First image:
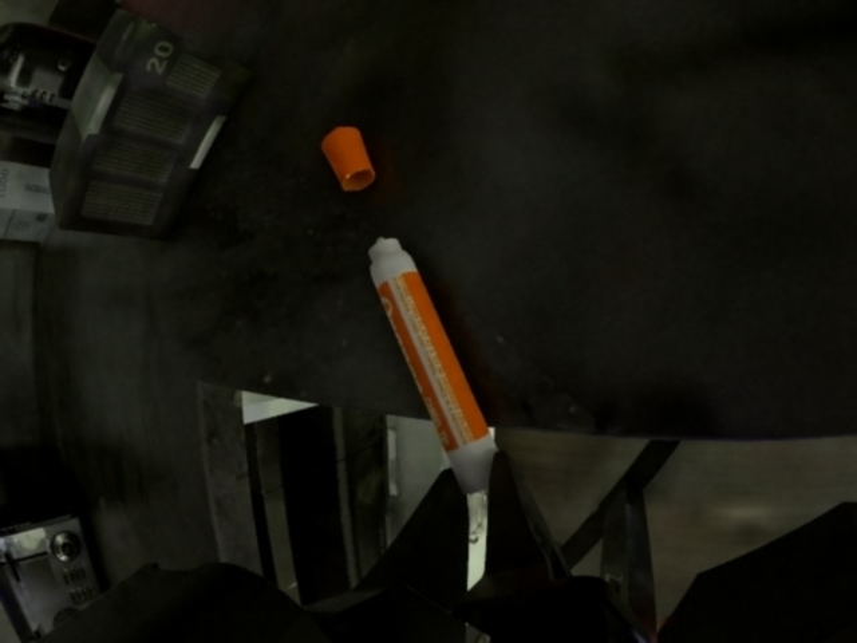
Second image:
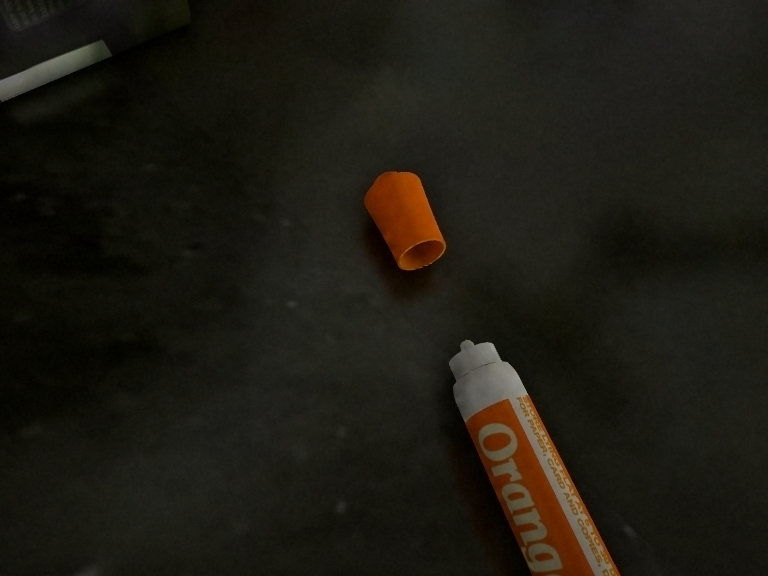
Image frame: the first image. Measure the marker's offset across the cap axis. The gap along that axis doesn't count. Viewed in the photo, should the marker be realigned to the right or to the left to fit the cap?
Right

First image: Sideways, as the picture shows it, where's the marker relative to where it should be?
Too far left

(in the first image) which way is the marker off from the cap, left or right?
left

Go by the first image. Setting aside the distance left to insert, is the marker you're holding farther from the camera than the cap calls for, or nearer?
Nearer

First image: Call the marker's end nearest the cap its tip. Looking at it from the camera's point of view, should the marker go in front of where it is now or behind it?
behind

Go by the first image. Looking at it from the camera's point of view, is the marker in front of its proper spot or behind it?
front
